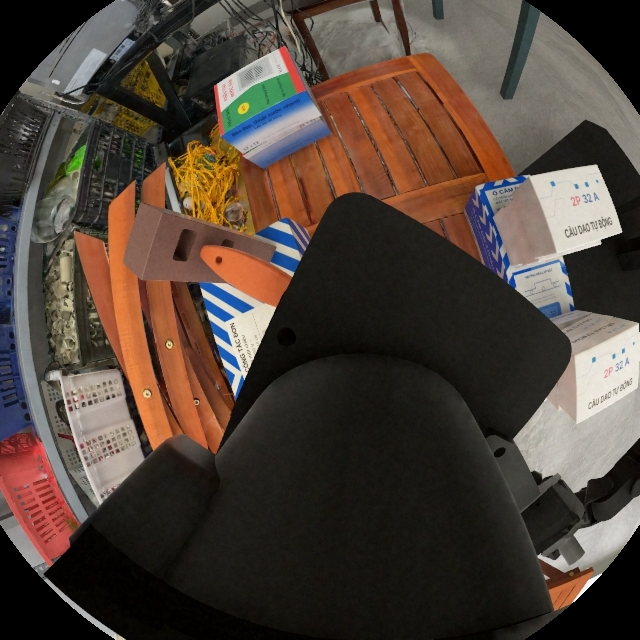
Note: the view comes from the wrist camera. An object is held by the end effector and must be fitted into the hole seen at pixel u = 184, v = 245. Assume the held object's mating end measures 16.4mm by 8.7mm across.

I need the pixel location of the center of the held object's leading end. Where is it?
(203,250)

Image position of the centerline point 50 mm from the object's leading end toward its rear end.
(268,283)

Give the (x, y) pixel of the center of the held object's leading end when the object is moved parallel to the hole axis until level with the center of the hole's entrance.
(200,248)

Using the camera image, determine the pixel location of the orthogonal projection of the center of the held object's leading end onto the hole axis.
(187,247)

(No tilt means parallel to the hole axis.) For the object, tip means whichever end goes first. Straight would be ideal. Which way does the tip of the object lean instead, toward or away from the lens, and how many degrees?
Toward the lens, 15°

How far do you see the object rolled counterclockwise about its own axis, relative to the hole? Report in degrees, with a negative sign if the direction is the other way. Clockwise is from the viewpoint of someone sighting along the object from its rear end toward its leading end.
4

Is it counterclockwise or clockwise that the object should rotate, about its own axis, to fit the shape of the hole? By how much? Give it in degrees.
clockwise, 4°

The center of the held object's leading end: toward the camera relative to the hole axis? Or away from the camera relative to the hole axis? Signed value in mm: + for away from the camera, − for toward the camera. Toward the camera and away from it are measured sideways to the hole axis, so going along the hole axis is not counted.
13.7

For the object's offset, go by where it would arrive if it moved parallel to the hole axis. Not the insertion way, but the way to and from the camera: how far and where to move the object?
13.7 mm closer to the camera
